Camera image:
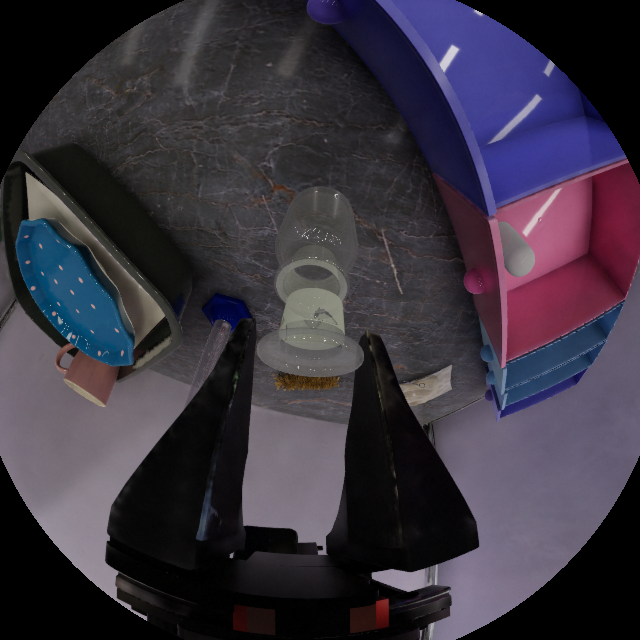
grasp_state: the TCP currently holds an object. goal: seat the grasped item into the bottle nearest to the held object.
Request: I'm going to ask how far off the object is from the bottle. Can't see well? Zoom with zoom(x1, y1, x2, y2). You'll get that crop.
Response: zoom(240, 210, 400, 370)
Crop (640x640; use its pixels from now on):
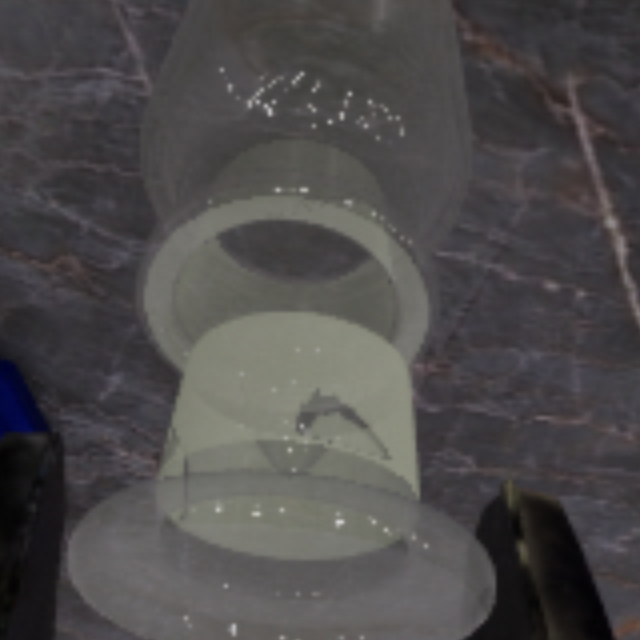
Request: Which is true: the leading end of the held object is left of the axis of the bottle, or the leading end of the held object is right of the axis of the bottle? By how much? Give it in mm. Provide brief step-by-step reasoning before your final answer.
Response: Leading end at (298, 380), bottle at (284, 314)
Gap along the axis ≈ 12.9 mm
Pushed straight in, it lands at (306, 297)
Its miss has a component of 19.4 px right
Scale that way ≈ 9.11 px/mm
Offset = 19.4 / 9.11 = 2.1 mm
=> right, 2.1 mm
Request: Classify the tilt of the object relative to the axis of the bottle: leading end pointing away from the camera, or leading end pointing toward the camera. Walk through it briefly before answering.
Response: Leading end at (298, 380)
20 mm back along its center line: (282, 567)
If it were straight, that would be at (282, 546)
The difference has a component of 25.2 px away from the camera
At about 6.41 px/mm, that's 25.2 / 6.41 = 3.9 mm
Its rear end leans asin(3.9 / 20) = 11° that way, so its leading end points toward the camera
=> toward
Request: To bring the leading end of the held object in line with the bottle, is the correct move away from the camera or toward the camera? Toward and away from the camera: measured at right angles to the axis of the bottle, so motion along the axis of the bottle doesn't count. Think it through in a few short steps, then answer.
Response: Leading end at (298, 380), bottle at (284, 314)
Gap along the axis ≈ 12.9 mm
Pushed straight in, it lands at (306, 297)
Its miss has a component of 19.7 px toward the camera
Scale that way ≈ 6.88 px/mm
Offset = 19.7 / 6.88 = 2.9 mm
=> away
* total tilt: 11°
